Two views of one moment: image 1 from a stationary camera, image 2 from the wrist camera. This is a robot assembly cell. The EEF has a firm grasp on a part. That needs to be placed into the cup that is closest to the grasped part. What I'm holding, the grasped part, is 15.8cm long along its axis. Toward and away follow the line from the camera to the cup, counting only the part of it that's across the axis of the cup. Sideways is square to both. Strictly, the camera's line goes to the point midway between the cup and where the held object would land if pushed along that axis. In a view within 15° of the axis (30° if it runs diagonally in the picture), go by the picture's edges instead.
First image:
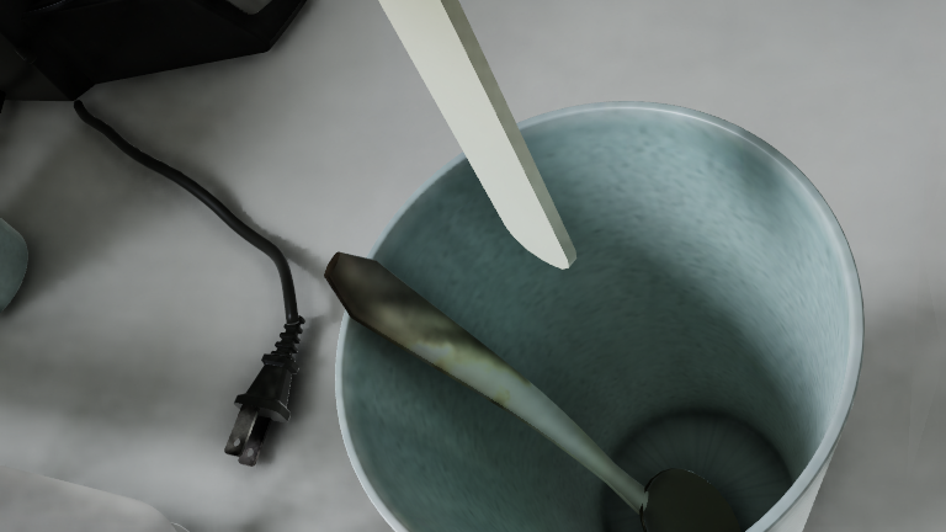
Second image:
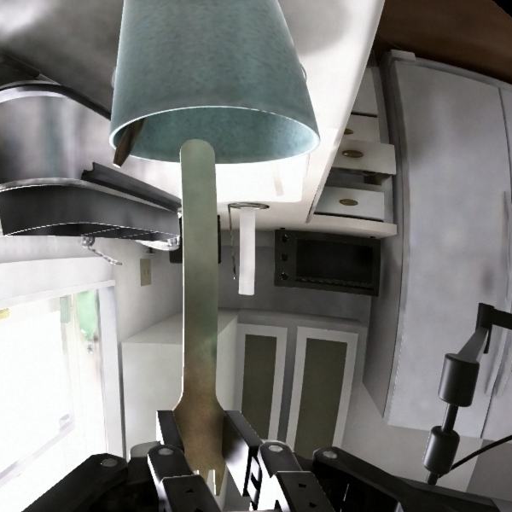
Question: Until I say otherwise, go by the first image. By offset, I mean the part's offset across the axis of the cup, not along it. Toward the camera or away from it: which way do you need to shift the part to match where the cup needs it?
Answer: Toward
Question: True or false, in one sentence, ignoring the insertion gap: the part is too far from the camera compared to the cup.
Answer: True, it is too far from the camera.
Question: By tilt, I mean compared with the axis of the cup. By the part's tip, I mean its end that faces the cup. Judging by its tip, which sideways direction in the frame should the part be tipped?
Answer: Right
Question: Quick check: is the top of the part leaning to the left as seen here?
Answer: No.
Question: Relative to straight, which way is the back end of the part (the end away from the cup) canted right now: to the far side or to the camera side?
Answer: Far side
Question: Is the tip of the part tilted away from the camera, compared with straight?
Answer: No
